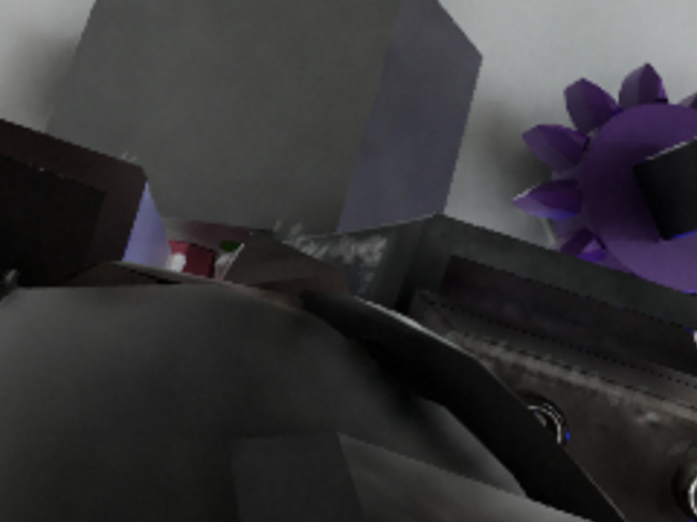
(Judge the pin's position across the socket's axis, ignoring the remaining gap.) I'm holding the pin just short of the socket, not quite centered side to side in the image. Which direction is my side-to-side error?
Leftward.
